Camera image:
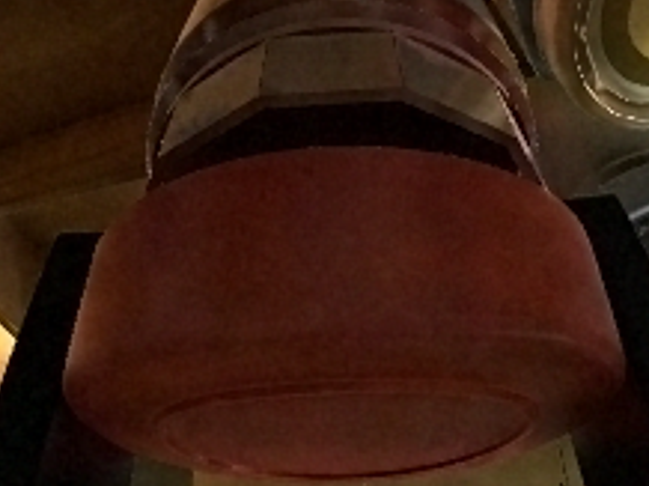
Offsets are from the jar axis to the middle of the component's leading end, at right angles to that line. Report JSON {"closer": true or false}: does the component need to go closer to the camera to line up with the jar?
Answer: {"closer": true}
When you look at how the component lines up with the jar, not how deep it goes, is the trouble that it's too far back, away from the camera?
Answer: Yes
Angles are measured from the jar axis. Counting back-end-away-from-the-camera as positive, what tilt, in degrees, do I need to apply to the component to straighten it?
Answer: -8 degrees
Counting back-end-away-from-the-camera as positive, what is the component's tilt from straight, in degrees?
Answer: 8 degrees
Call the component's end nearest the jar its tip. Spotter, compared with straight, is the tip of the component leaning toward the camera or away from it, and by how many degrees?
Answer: Toward the camera, 8°
